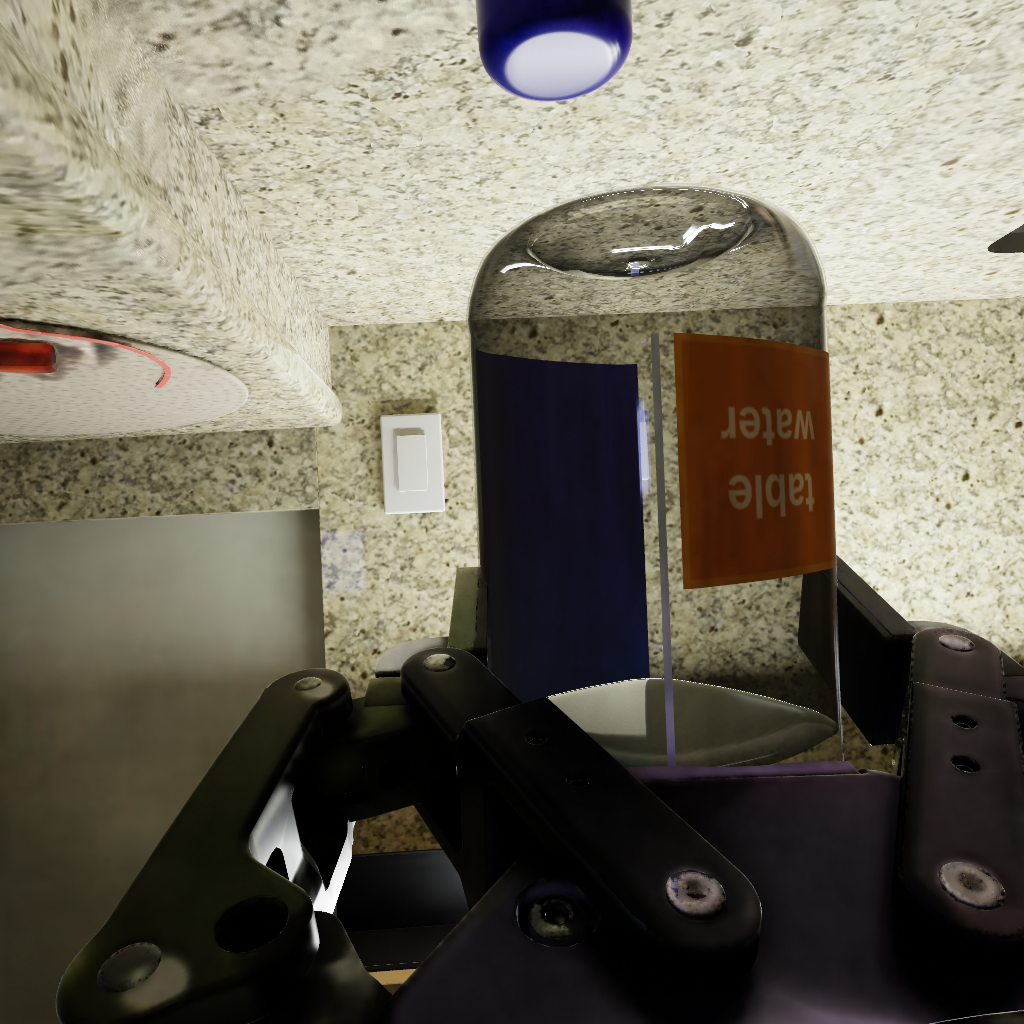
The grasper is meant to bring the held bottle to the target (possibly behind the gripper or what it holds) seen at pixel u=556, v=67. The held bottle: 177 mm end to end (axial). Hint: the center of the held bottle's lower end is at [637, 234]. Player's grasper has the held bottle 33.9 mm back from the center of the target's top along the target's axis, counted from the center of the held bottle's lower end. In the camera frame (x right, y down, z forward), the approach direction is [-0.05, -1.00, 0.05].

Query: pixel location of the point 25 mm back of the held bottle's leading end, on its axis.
[642, 359]
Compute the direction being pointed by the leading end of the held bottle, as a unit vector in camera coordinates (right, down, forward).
[-0.04, -1.00, -0.02]
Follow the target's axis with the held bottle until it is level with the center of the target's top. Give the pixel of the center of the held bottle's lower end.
[627, 70]
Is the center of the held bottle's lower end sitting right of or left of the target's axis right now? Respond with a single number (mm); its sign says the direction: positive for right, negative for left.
14.0
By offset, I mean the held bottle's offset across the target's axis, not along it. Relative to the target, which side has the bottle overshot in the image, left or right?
Right
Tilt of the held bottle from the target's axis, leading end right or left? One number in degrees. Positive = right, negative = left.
1
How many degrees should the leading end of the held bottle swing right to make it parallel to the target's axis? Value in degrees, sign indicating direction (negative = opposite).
-1
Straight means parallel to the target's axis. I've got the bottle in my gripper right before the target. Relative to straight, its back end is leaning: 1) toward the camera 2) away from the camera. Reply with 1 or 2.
2
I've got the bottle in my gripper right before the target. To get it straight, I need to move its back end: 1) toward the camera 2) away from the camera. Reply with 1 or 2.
1
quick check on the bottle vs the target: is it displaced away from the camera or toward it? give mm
away from the camera, 4.1 mm
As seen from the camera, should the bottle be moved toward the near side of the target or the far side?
near
